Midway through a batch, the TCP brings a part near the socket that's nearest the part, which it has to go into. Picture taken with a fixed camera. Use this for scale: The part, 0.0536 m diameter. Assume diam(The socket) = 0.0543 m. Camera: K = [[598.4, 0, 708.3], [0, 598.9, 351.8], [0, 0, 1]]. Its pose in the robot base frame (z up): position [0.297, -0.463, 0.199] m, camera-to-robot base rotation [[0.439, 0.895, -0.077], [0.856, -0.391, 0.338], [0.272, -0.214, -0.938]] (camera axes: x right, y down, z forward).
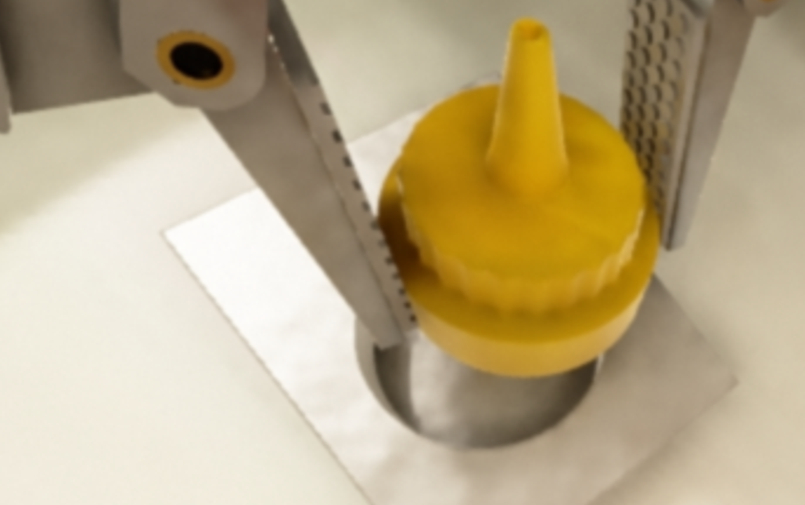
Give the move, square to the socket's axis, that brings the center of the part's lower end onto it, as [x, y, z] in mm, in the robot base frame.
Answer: [8.7, -13.4, 0.0]
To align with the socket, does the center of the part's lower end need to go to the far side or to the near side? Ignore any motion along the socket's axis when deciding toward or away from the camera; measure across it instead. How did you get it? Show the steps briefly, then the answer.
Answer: Leading end at [526, 266], socket at [486, 329]
Gap along the axis ≈ 6.4 mm
Pushed straight in, it lands at [527, 275]
Its miss has a component of 49.1 px to the far side
Scale that way ≈ 4.12 px/mm
Offset = 49.1 / 4.12 = 11.9 mm
Answer: near side
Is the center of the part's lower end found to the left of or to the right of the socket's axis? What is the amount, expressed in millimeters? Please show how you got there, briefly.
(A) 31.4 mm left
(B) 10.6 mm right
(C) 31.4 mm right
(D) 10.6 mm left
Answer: Leading end at [526, 266], socket at [486, 329]
Gap along the axis ≈ 6.4 mm
Pushed straight in, it lands at [527, 275]
Its miss has a component of 47.7 px right
Scale that way ≈ 4.49 px/mm
Offset = 47.7 / 4.49 = 10.6 mm
Answer: B
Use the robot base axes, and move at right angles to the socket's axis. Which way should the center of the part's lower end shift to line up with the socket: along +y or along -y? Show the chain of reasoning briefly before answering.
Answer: Move right ≈ -10.6 mm, along [0.26, 0.96, 0.00]
Move to the far side ≈ -11.9 mm, along [-0.96, 0.26, 0.00]
y: -10.6 × 0.96 + -11.9 × 0.26 = -13.3 mm
Answer: -y
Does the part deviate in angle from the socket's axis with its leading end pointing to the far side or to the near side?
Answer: near side
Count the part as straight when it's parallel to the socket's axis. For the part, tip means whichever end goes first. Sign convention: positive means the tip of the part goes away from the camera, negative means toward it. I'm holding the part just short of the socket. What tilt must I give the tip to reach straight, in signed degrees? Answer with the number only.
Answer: 8
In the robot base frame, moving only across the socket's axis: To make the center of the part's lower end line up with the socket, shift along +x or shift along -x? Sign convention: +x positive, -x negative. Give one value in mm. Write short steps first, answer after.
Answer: Move right ≈ -10.6 mm, along [0.26, 0.96, 0.00]
Move to the far side ≈ -11.9 mm, along [-0.96, 0.26, 0.00]
x: -10.6 × 0.26 + -11.9 × -0.96 = 8.7 mm
Answer: 8.7
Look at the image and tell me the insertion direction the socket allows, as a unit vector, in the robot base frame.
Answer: [0.00, 0.00, -1.00]
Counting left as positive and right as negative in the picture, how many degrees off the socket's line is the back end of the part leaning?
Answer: -2°
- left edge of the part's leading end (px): [396, 275]
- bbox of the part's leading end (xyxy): [395, 167, 641, 377]
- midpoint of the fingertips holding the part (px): [527, 254]
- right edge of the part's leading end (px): [640, 257]
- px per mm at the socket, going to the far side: 4.2
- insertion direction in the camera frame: [-0.27, 0.21, 0.94]
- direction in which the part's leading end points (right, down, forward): [-0.28, 0.35, 0.89]
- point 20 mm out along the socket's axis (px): [479, 303]
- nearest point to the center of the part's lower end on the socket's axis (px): [484, 321]
